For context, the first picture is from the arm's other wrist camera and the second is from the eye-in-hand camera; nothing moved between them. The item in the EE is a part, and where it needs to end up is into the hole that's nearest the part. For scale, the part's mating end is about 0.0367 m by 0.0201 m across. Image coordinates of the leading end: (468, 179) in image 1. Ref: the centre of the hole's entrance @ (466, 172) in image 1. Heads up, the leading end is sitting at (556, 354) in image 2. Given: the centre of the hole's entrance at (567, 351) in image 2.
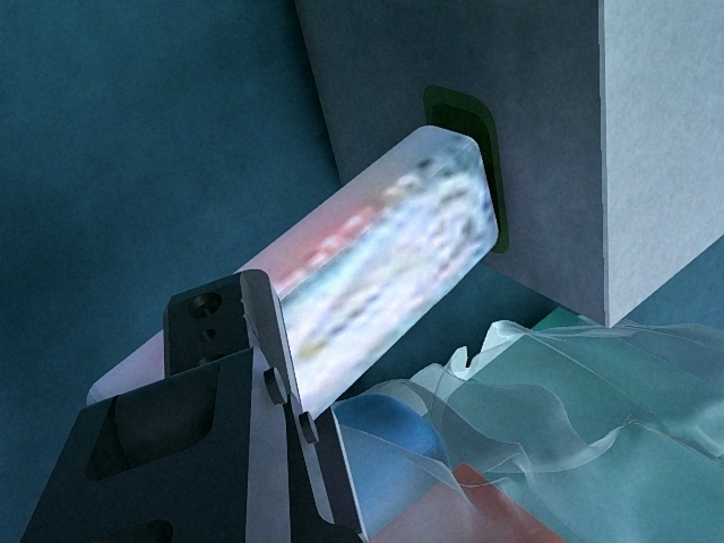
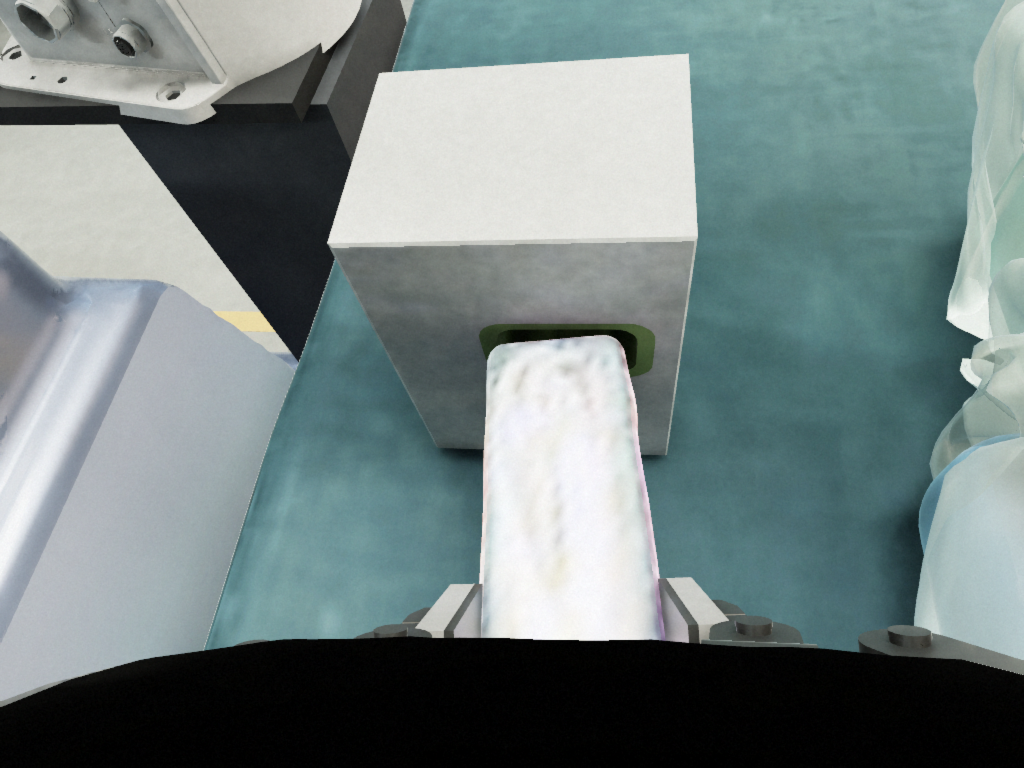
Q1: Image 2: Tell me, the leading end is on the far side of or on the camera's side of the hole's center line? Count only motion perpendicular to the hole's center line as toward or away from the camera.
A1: camera's side
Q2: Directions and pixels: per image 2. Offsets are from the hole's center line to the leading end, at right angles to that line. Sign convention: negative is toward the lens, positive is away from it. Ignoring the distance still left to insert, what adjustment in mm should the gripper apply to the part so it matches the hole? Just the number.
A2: 5.4
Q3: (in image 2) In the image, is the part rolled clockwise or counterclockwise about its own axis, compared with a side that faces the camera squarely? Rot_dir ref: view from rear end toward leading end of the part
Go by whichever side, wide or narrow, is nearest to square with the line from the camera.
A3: counterclockwise
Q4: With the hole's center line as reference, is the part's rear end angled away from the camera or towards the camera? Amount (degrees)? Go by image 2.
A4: 5° towards
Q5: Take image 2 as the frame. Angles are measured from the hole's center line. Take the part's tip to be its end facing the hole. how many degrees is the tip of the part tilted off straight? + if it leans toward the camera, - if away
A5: -5°
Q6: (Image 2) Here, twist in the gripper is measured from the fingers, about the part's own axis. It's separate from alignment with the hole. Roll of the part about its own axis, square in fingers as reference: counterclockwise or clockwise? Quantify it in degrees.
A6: 1° counterclockwise
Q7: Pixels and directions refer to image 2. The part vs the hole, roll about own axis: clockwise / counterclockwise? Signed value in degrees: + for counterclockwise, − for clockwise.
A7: -1
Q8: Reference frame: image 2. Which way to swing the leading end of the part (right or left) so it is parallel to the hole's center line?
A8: right
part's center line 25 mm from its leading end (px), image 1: (401, 238)
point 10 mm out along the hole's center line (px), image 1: (438, 190)
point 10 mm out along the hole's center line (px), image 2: (564, 383)
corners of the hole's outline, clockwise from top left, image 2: (493, 329), (638, 329), (636, 372), (504, 370)
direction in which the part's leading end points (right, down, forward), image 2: [-0.01, -0.82, 0.57]
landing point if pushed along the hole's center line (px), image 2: (557, 340)
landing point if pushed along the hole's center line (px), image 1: (480, 171)
